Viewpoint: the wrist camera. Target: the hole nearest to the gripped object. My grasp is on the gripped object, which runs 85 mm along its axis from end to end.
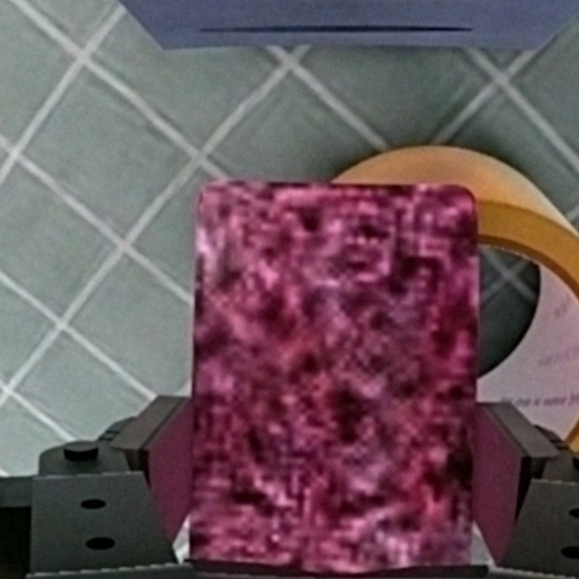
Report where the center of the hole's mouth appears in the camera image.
(336, 29)

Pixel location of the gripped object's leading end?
(338, 182)

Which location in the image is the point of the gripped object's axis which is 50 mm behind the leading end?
(333, 438)

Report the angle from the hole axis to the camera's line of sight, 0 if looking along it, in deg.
73 degrees

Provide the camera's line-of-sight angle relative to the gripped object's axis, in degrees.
75 degrees

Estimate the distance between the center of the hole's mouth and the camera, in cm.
15.0 cm

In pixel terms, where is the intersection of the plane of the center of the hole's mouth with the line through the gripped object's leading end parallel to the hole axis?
(336, 25)

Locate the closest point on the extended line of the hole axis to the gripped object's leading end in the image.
(337, 183)

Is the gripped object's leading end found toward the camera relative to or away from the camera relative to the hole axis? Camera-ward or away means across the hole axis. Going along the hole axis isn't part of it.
Toward

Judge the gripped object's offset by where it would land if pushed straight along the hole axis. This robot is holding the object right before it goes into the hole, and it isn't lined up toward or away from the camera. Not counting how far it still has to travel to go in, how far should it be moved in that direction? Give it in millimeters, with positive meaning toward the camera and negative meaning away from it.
-2.6 mm

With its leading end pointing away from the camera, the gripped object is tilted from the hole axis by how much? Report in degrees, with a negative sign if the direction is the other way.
10

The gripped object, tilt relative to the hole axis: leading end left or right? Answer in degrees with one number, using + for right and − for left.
1

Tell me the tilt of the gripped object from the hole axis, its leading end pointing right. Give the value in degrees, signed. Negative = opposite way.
1
